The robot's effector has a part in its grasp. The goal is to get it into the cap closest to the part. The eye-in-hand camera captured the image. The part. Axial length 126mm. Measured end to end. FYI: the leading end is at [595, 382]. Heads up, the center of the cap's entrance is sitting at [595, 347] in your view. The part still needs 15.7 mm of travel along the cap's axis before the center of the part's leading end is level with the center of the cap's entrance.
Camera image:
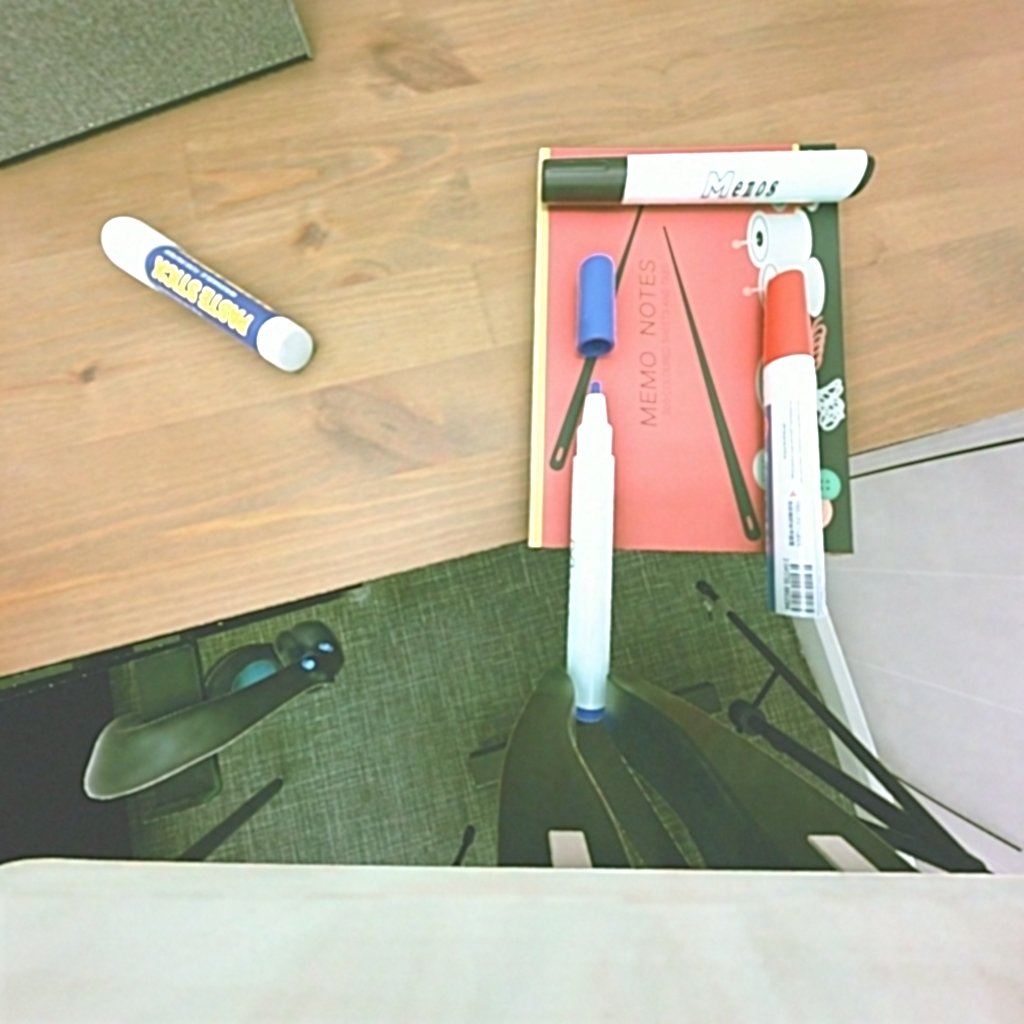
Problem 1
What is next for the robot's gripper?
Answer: Tilt the part's tail end 4° toward the viewer, pivoting on its leading end. Move the part 3.2 mm away from the viewer. Then push it straight in.

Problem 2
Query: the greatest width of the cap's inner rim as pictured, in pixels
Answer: 32

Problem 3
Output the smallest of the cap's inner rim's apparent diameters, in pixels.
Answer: 17

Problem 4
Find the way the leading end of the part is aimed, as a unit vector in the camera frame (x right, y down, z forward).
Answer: [0.03, -1.00, 0.02]

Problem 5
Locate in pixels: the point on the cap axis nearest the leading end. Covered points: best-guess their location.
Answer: [595, 385]

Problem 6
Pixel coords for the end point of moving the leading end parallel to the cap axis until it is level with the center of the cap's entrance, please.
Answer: [596, 343]

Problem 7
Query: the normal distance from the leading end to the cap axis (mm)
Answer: 3.2
